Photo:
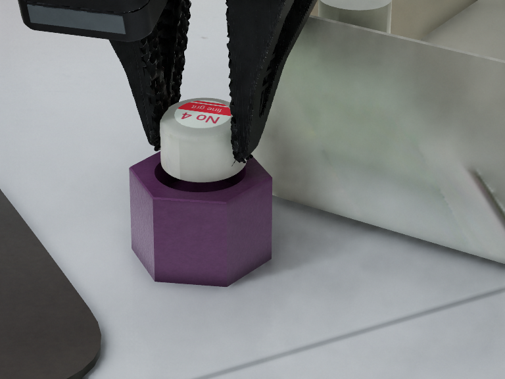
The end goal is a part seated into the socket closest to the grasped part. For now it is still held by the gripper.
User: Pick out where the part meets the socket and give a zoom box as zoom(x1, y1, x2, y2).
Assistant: zoom(130, 80, 290, 240)
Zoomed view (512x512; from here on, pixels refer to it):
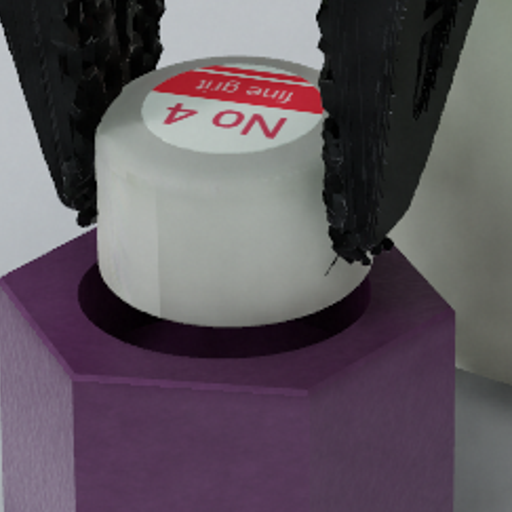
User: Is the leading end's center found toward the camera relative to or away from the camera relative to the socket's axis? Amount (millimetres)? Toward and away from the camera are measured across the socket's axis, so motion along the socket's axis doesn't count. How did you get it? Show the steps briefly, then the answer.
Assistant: Leading end at (236, 257), socket at (224, 291)
Gap along the axis ≈ 2.6 mm
Pushed straight in, it lands at (236, 278)
Its miss has a component of 12.9 px away from the camera
Scale that way ≈ 4.05 px/mm
Offset = 12.9 / 4.05 = 3.2 mm
Answer: Away, 3.2 mm
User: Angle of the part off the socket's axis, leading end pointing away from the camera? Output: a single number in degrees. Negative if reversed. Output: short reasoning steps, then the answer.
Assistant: Leading end at (236, 257)
10 mm back along its center line: (233, 178)
If it were straight, that would be at (235, 175)
The difference has a component of 2.9 px toward the camera
At about 3.92 px/mm, that's 2.9 / 3.92 = 0.7 mm
Its top leans asin(0.7 / 10) = 4° that way, so its leading end points away from the camera
Answer: 4
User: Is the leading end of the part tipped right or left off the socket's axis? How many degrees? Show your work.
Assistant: Leading end at (236, 257)
10 mm back along its center line: (233, 178)
If it were straight, that would be at (235, 175)
The difference has a component of 2.3 px left
At about 9.15 px/mm, that's 2.3 / 9.15 = 0.3 mm
Its top leans asin(0.3 / 10) = 2° that way, so its leading end points right
Answer: Right, 2°
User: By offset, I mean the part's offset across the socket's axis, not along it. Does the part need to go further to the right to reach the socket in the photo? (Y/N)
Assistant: N
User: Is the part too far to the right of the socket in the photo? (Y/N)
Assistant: Y
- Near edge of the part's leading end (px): (237, 328)
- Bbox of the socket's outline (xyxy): [77, 227, 371, 358]
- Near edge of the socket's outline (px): (225, 358)
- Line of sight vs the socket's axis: 63°
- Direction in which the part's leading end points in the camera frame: [0.02, 0.85, 0.52]
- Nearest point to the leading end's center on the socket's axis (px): (224, 270)
